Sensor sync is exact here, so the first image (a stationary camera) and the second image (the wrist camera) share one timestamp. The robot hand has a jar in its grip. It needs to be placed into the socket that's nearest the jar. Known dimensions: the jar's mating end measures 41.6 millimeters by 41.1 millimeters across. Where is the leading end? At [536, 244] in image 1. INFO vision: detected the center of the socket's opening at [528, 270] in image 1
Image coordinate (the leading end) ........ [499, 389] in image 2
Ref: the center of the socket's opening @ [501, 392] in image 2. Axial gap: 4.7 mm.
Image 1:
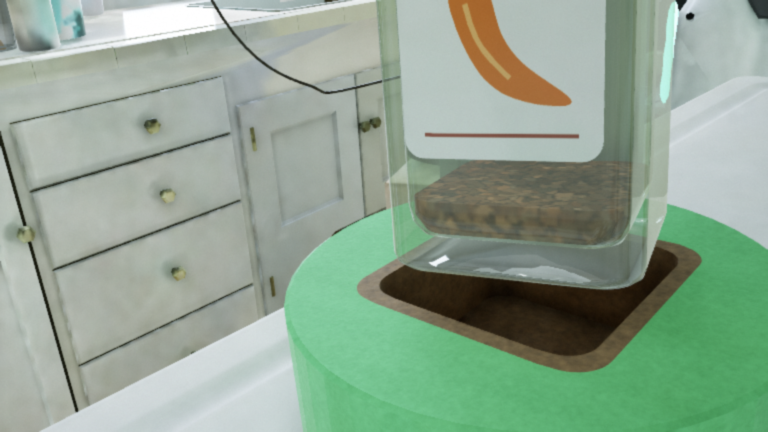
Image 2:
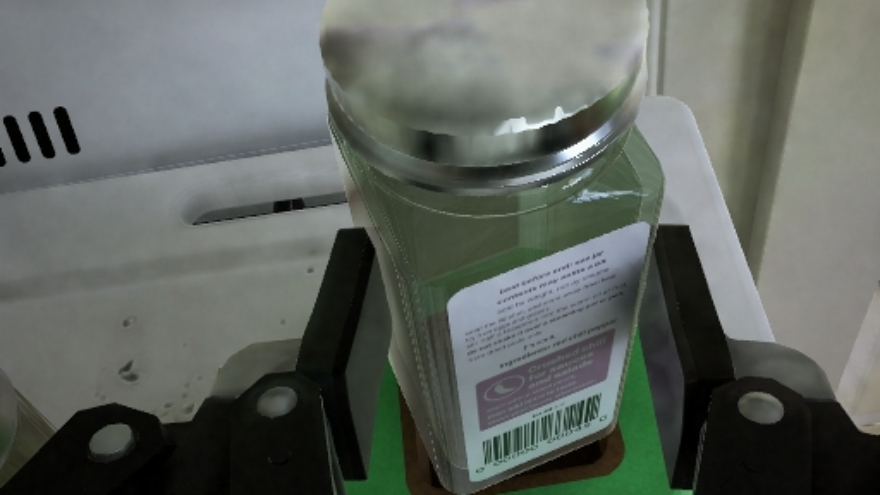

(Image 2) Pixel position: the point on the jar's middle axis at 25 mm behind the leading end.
[496, 333]
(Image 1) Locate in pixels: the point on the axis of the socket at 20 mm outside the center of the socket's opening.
[528, 167]
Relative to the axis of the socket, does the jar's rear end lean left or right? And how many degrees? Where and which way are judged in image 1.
1° left
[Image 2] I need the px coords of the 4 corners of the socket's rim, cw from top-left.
[406, 335], [572, 305], [613, 460], [421, 493]
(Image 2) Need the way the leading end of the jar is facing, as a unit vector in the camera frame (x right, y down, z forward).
[0.08, 0.59, 0.80]
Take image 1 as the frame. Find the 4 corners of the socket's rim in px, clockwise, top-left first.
[366, 288], [494, 210], [688, 254], [580, 365]
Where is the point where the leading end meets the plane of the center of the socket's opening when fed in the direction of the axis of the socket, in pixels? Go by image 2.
[501, 400]
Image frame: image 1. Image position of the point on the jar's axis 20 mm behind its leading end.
[534, 135]
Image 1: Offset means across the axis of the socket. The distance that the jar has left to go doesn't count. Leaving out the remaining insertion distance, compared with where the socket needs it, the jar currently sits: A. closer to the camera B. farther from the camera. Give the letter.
B
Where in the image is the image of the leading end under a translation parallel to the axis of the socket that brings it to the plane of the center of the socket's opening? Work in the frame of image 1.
[536, 267]
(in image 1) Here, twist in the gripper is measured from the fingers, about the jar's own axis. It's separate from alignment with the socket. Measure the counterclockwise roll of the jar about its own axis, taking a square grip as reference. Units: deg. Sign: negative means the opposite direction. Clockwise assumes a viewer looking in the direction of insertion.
24
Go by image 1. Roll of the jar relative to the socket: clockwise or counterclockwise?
Counterclockwise
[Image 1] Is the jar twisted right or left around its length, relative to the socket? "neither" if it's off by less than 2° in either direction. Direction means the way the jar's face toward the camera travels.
Right
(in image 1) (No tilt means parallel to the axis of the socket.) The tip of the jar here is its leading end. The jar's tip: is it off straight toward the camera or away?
Toward, by 7°.
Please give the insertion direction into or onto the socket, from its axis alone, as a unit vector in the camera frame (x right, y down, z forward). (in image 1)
[0.08, 0.92, 0.38]
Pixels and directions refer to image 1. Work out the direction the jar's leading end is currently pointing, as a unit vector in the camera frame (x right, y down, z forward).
[0.07, 0.96, 0.27]
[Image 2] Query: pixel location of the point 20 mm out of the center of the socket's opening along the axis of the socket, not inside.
[492, 344]
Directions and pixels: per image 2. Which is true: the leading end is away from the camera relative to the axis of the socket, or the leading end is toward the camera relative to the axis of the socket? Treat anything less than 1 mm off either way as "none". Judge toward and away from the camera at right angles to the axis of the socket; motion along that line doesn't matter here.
Toward
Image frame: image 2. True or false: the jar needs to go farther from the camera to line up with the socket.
True
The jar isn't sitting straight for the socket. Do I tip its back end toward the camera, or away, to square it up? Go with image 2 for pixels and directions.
Away
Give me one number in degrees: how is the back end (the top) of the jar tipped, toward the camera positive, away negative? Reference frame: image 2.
+5°
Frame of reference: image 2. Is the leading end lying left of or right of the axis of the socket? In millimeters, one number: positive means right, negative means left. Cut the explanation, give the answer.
0
